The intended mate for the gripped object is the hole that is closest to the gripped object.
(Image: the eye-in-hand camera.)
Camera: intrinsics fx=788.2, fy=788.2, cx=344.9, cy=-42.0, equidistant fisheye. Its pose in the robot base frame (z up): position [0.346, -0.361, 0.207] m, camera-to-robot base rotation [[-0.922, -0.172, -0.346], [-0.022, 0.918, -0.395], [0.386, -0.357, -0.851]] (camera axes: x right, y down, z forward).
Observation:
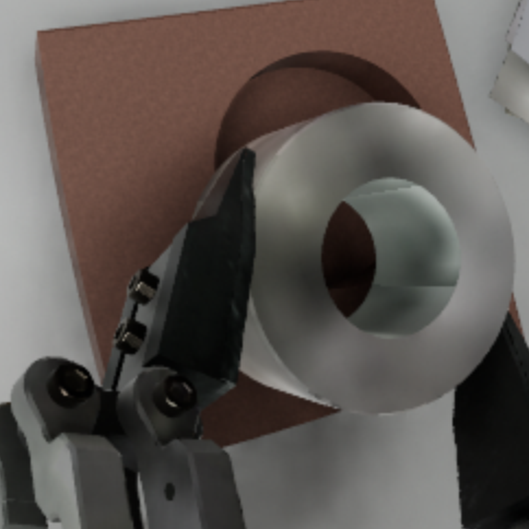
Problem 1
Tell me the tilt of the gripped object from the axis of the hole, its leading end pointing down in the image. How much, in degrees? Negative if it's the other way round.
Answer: -1.5

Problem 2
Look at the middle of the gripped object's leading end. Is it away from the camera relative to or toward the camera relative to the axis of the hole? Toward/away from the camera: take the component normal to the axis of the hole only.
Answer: Toward

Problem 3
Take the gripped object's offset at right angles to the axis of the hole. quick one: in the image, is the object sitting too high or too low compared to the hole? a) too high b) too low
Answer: b

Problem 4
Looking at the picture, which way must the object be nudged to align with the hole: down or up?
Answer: Up

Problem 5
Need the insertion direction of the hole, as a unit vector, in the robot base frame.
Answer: [0.00, 0.00, -1.00]

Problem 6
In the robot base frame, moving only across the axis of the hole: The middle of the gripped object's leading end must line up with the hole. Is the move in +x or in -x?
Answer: -x

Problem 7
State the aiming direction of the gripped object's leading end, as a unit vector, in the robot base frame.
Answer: [0.12, 0.00, -0.99]

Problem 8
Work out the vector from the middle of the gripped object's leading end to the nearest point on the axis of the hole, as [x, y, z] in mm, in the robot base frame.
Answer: [-13.2, -25.8, 0.0]

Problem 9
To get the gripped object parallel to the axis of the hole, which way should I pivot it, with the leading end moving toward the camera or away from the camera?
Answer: Away

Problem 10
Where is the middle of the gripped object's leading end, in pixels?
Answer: (316, 260)

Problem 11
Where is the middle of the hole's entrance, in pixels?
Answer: (333, 167)

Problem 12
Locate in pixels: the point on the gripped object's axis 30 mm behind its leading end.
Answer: (387, 258)

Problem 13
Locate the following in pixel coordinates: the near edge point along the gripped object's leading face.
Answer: (187, 285)

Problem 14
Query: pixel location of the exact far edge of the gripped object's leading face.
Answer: (426, 233)

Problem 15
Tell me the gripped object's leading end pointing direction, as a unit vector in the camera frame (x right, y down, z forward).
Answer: [-0.49, 0.33, 0.80]

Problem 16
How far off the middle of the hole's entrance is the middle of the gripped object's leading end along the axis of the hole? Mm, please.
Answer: 24 mm

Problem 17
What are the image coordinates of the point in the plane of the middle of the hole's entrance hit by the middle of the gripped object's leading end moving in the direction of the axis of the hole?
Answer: (283, 260)

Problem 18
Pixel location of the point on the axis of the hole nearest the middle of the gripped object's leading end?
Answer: (371, 155)
